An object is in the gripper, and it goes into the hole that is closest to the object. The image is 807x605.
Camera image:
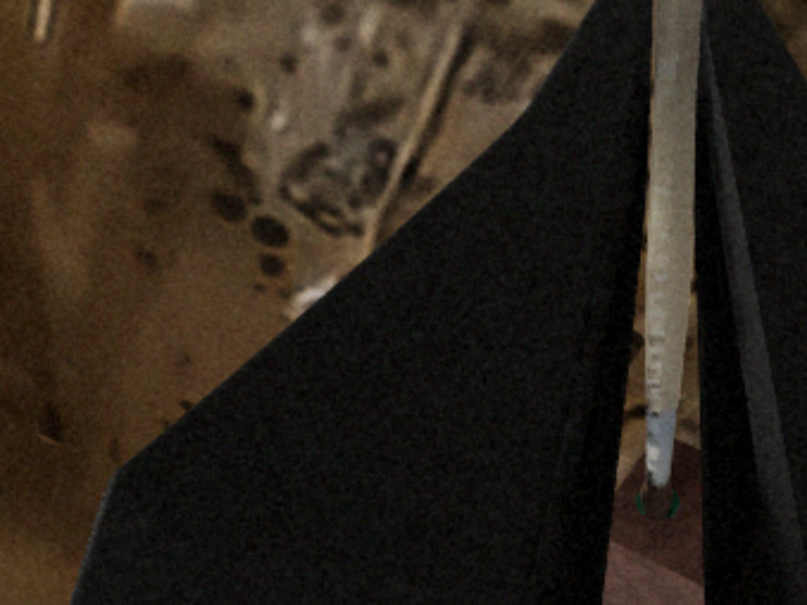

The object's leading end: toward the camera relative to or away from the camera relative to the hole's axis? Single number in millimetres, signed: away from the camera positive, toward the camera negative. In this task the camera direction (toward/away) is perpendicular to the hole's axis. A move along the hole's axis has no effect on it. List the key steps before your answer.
Leading end at (655,511), hole at (658,501)
Gap along the axis ≈ 1.5 mm
Pushed straight in, it lands at (655,514)
Its miss has a component of 13.5 px toward the camera
Scale that way ≈ 4.71 px/mm
Offset = 13.5 / 4.71 = 2.9 mm
So: -2.9
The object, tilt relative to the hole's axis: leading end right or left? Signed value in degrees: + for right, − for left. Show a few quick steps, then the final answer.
Leading end at (655,511)
50 mm back along its center line: (663,384)
If it were straight, that would be at (669,375)
The difference has a component of 5.3 px left
At about 6.95 px/mm, that's 5.3 / 6.95 = 0.8 mm
Its back end leans asin(0.8 / 50) = 1° that way, so its leading end points right
So: 1
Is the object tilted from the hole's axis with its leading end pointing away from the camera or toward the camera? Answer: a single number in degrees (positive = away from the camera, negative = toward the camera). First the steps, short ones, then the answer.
Leading end at (655,511)
50 mm back along its center line: (663,384)
If it were straight, that would be at (669,375)
The difference has a component of 9.0 px toward the camera
At about 5.64 px/mm, that's 9.0 / 5.64 = 1.6 mm
Its back end leans asin(1.6 / 50) = 2° that way, so its leading end points away from the camera
So: 2
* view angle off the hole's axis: 25°
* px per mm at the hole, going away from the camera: 4.7
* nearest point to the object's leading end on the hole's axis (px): (658,498)
